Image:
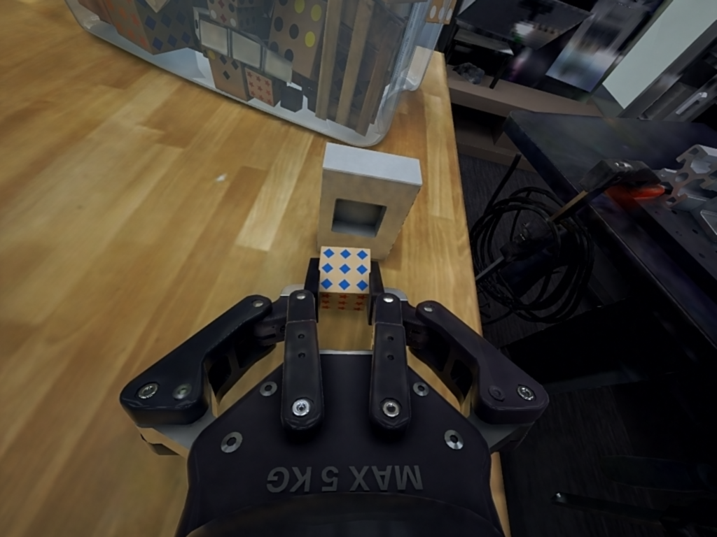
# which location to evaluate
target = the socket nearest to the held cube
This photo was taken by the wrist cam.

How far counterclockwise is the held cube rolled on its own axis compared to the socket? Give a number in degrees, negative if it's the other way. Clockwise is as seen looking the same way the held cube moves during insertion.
5.3
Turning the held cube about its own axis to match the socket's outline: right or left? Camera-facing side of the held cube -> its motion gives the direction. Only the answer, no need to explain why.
right
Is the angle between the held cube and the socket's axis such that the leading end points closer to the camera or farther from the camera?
closer
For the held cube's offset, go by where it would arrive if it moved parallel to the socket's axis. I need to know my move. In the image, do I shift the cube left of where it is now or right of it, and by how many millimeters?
Right of it, 7 mm
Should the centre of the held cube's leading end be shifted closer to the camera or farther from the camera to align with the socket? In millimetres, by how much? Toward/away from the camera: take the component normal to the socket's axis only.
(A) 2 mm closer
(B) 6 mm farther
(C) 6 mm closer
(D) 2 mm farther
C
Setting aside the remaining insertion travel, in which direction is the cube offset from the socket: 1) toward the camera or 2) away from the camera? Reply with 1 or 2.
2
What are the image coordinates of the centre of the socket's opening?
[357, 219]
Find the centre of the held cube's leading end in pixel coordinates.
[345, 258]
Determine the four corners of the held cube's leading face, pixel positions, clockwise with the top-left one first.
[321, 244], [370, 248], [365, 270], [323, 267]
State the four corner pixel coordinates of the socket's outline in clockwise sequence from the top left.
[335, 197], [387, 206], [375, 238], [330, 231]
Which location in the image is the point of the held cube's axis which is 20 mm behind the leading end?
[343, 286]
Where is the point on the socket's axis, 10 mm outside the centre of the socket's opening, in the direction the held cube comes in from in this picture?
[357, 230]
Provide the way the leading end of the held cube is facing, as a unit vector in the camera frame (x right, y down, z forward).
[0.04, -0.89, 0.46]
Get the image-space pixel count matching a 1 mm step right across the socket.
1.4
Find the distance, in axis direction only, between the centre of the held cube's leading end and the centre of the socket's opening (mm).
29
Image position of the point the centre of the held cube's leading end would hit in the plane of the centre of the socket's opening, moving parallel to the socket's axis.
[347, 225]
